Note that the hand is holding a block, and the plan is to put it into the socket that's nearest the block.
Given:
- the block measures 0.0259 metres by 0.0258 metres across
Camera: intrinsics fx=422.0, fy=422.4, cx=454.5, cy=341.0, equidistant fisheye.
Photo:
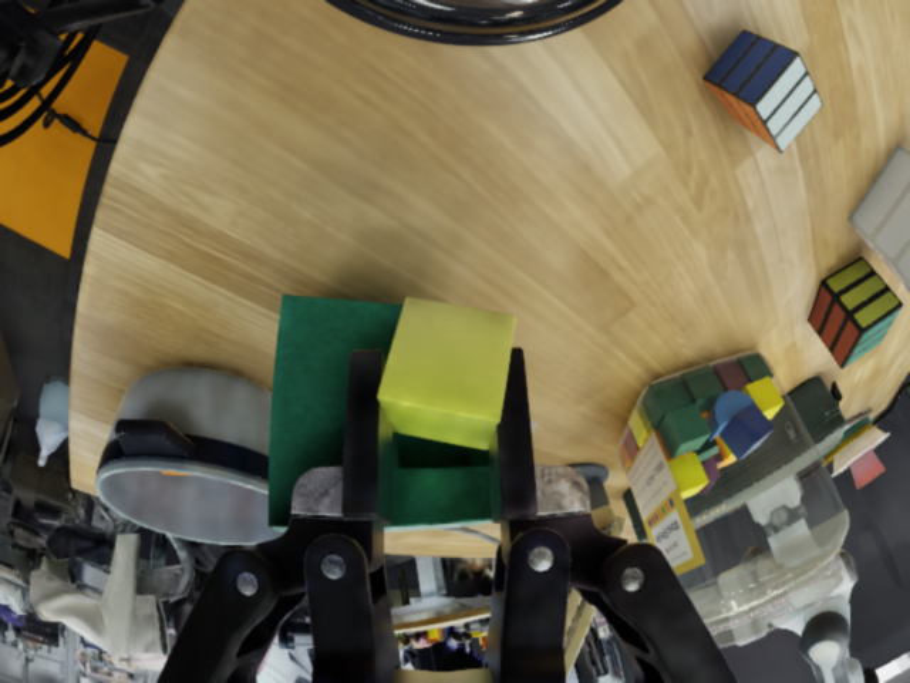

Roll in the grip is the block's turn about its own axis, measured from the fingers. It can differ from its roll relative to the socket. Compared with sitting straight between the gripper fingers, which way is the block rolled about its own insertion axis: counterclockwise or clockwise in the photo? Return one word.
clockwise
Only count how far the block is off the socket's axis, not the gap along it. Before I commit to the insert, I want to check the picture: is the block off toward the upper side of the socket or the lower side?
It's off toward the upper side in the picture.
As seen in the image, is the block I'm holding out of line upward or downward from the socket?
upward
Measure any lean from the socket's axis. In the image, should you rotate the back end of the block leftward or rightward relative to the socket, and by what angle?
Rightward, 18°
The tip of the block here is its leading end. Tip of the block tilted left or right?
Right
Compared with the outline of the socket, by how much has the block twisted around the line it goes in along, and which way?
Clockwise, 17°.
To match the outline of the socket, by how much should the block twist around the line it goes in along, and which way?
Anticlockwise, 17°.
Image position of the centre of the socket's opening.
(442, 421)
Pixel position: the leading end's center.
(449, 396)
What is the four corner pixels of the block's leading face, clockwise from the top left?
(413, 346), (503, 362), (488, 451), (391, 431)
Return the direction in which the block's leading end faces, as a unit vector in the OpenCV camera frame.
[-0.02, 0.46, 0.89]
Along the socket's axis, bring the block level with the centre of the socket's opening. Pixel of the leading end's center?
(440, 405)
